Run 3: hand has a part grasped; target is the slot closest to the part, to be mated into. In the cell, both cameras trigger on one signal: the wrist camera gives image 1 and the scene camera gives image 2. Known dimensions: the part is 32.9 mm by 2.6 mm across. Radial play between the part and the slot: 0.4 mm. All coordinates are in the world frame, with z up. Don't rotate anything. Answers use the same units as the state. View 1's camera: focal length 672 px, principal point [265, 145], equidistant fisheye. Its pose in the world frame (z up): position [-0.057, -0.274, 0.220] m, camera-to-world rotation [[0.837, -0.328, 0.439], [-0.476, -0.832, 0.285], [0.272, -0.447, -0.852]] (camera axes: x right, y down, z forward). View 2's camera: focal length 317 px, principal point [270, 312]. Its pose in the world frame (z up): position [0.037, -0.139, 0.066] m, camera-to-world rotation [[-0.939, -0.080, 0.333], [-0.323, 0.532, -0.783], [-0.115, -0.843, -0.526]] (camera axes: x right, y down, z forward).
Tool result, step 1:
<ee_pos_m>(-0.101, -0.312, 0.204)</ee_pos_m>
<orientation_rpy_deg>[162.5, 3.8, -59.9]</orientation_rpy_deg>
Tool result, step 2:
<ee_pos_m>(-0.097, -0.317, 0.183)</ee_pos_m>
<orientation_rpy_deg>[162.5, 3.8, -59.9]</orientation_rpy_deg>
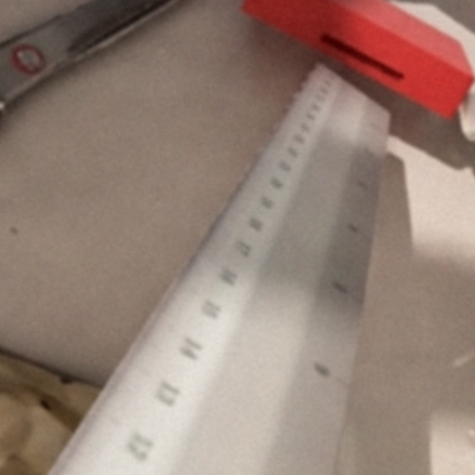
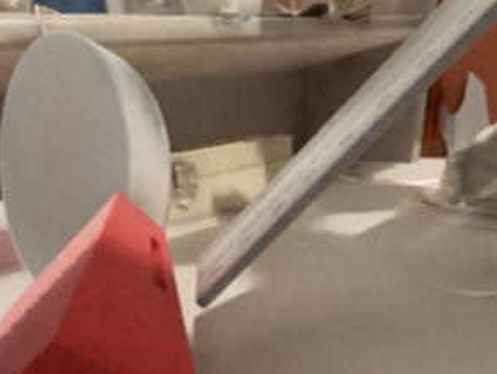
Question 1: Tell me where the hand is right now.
(-0.097, -0.317, 0.183)

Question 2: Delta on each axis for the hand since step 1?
(0.004, -0.005, -0.021)
